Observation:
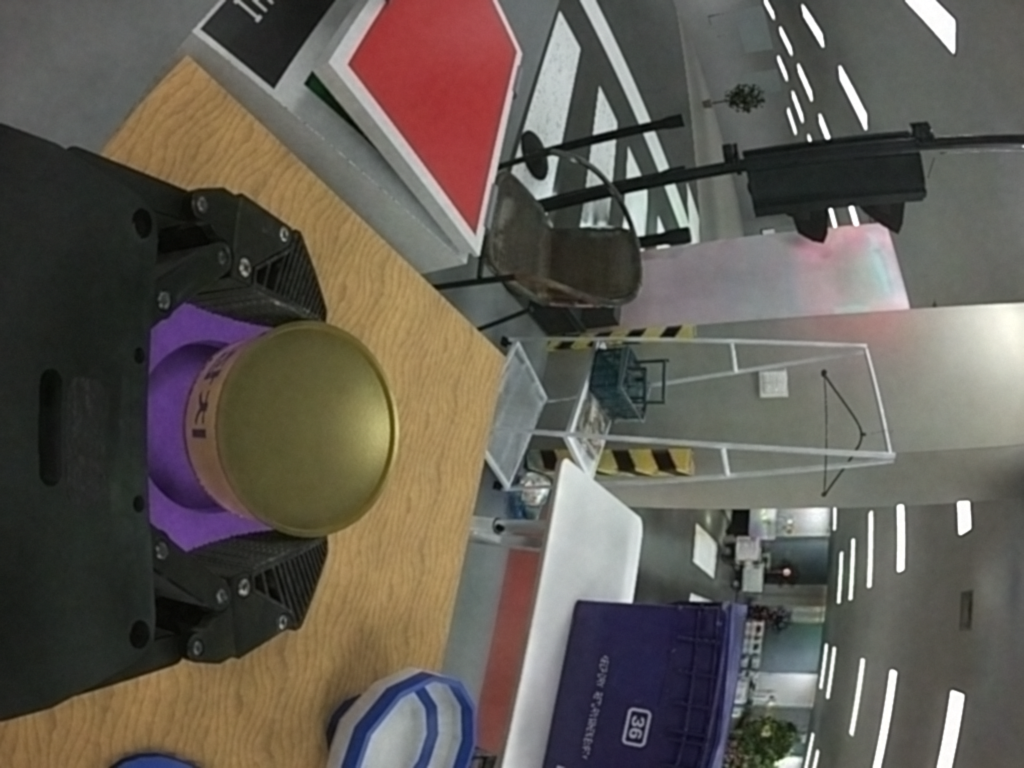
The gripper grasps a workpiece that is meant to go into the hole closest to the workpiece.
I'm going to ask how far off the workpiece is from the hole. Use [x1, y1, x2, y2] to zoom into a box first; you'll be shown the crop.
[70, 300, 440, 670]
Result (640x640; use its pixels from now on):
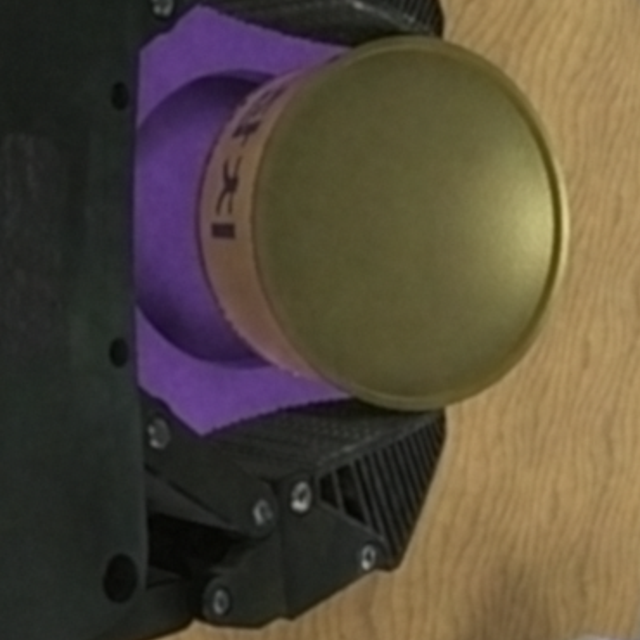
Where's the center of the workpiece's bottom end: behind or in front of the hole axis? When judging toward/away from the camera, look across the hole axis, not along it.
Behind
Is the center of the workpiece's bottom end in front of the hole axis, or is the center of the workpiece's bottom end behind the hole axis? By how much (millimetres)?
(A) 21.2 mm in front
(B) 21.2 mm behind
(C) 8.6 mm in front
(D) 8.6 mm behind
D
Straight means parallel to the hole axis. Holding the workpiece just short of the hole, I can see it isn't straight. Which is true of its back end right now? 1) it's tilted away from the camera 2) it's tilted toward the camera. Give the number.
2
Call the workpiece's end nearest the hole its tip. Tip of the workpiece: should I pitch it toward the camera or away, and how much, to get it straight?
Toward, 5°
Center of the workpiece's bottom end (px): (341, 222)
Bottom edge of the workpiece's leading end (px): (344, 381)
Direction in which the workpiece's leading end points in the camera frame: [-0.81, 0.07, 0.59]
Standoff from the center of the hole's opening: 34.1 mm
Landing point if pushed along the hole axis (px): (277, 220)
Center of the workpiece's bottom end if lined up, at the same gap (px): (310, 221)
